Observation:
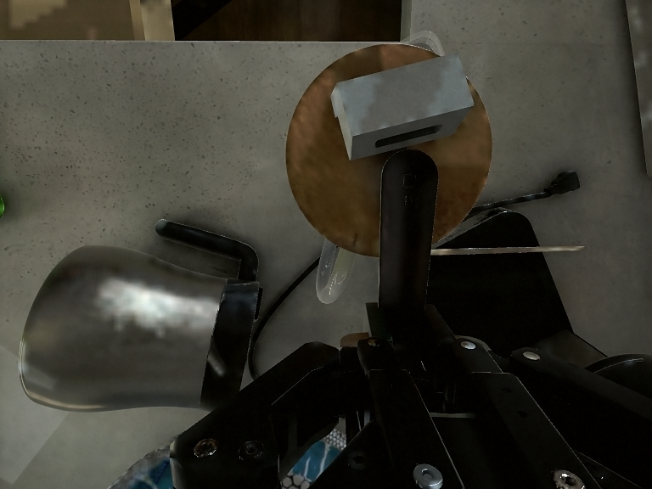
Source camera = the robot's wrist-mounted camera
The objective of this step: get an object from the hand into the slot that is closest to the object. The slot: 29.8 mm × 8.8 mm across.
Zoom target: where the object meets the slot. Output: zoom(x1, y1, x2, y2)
zoom(310, 80, 620, 390)
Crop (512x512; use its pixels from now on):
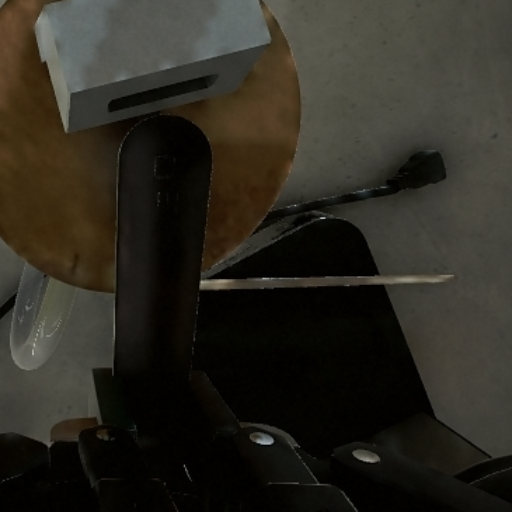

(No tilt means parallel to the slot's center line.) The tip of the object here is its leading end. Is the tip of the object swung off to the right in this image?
Yes.

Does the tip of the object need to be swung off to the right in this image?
No.

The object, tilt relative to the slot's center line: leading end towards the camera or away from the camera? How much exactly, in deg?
Towards, 5 deg

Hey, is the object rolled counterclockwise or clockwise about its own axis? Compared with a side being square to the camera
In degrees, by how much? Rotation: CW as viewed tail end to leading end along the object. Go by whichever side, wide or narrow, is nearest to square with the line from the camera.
Clockwise, 12 deg

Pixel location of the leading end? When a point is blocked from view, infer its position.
[168, 115]

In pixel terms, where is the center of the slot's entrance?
[162, 93]

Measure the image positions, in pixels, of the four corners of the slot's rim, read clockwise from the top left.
[109, 100], [221, 71], [212, 86], [106, 113]

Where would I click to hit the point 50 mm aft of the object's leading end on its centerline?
[155, 305]

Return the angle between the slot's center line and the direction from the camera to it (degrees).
69 deg

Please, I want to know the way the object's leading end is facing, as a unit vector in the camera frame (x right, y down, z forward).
[0.06, -1.00, -0.05]

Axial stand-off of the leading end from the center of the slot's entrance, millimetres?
7 mm

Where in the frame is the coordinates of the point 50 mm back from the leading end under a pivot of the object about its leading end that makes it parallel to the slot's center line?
[222, 300]

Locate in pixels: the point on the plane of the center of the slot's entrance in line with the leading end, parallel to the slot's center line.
[161, 91]

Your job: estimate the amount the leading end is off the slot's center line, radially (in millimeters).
2 mm
